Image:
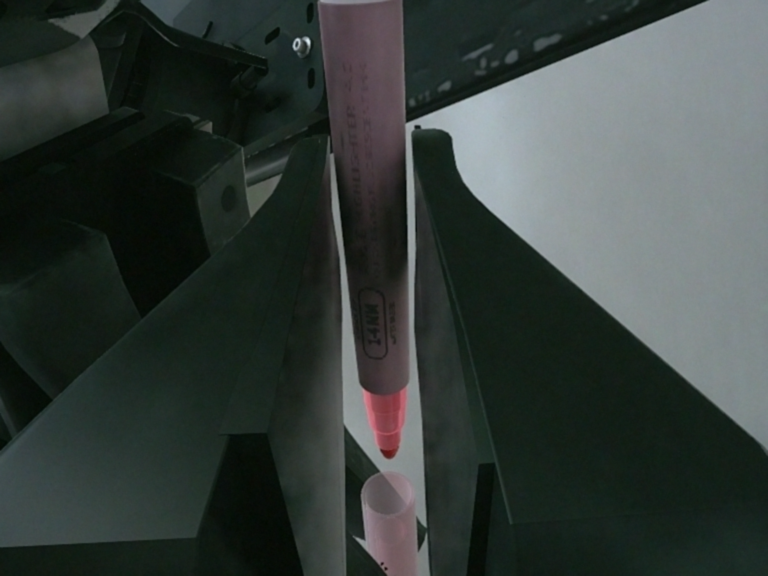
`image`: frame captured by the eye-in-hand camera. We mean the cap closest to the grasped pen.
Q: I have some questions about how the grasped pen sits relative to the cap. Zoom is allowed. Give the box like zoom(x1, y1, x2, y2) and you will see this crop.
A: zoom(220, 310, 440, 530)
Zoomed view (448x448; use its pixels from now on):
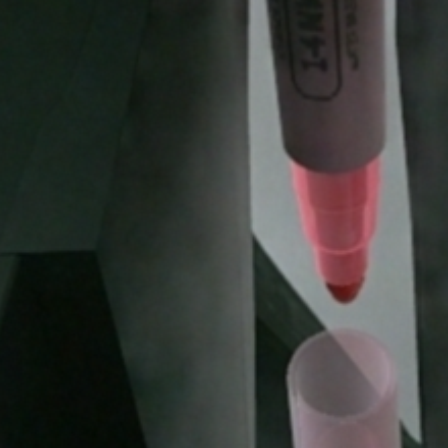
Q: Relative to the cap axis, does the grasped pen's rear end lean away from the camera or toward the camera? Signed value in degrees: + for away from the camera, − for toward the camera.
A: 1
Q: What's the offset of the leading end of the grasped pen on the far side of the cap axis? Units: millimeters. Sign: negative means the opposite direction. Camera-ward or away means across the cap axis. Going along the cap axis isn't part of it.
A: 8
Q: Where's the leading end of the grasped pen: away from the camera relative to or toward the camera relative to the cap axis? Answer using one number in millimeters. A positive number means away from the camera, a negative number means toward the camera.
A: 8
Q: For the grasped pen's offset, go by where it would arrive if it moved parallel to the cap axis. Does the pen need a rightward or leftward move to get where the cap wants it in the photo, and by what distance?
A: Leftward, 1 mm
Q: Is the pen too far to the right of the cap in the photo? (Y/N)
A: Y
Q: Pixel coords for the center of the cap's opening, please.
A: (342, 373)
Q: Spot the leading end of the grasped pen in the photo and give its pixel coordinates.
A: (343, 301)
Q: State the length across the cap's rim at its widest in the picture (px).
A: 94
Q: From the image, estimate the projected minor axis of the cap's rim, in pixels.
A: 82
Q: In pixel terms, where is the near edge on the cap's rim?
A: (345, 416)
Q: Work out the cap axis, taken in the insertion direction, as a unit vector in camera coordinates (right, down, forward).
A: [0.05, 0.82, 0.57]
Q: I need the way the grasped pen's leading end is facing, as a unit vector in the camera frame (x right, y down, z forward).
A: [0.05, 0.83, 0.56]
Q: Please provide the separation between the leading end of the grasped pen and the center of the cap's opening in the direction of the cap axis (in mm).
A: 3
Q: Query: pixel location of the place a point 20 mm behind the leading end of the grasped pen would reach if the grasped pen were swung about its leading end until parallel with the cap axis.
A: (336, 184)
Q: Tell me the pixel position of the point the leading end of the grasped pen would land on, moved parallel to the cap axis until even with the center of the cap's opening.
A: (344, 316)
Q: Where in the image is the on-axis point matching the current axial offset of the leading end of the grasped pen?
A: (341, 358)
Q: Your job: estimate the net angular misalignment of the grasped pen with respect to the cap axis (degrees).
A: 1
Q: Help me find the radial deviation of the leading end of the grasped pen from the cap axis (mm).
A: 8
